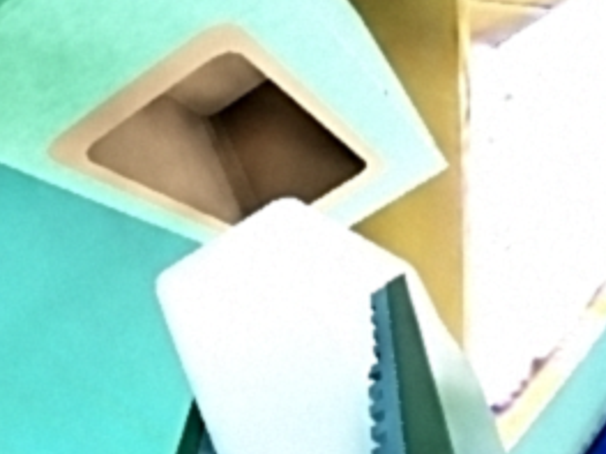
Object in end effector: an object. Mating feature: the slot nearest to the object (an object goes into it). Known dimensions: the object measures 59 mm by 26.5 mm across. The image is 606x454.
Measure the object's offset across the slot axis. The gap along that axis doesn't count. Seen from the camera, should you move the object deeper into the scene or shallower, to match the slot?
Shallower
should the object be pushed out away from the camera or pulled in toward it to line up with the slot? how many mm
pulled in toward the camera, 2.9 mm
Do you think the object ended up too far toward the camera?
No
